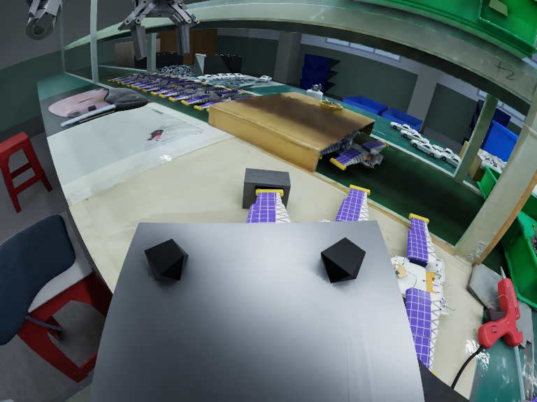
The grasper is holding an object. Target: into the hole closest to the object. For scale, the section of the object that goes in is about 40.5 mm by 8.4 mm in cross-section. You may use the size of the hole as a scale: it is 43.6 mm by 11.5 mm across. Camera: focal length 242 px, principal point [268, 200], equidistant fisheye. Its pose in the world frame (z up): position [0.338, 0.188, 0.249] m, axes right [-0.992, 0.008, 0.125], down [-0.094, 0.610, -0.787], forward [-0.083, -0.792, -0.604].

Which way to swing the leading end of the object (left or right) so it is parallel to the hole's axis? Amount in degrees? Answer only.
0 degrees
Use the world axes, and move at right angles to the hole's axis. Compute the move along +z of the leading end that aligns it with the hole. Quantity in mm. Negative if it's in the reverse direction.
0.6
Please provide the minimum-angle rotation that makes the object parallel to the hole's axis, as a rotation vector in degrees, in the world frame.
[-13, 0, 2]
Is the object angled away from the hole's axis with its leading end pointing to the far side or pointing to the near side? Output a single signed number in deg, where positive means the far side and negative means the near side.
13
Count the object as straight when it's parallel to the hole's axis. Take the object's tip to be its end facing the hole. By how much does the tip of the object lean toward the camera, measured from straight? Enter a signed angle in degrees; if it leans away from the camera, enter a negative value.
-13°
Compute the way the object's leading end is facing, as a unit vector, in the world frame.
[-0.03, -0.97, -0.23]
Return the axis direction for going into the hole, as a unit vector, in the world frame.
[0.00, -1.00, 0.00]
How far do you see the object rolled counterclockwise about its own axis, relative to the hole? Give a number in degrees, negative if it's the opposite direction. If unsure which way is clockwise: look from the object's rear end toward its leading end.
5
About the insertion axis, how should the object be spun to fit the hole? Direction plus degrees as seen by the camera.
CW 5°
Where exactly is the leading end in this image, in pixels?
[269, 191]
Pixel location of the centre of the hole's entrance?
[269, 189]
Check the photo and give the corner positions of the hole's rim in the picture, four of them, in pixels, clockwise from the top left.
[255, 185], [284, 188], [282, 194], [254, 191]
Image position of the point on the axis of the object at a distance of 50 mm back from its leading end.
[269, 205]
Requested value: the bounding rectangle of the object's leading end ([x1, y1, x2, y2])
[256, 188, 283, 194]
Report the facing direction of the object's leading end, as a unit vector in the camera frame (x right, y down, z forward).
[0.00, -0.41, 0.91]
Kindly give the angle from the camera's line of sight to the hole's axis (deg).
35 degrees
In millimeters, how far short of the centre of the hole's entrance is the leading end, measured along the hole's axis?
Hard to tell at this size: about 0 to 21 mm. A closer look would settle it.
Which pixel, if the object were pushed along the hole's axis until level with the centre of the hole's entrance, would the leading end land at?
[269, 190]
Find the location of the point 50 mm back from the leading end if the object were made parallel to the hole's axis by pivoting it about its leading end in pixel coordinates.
[269, 213]
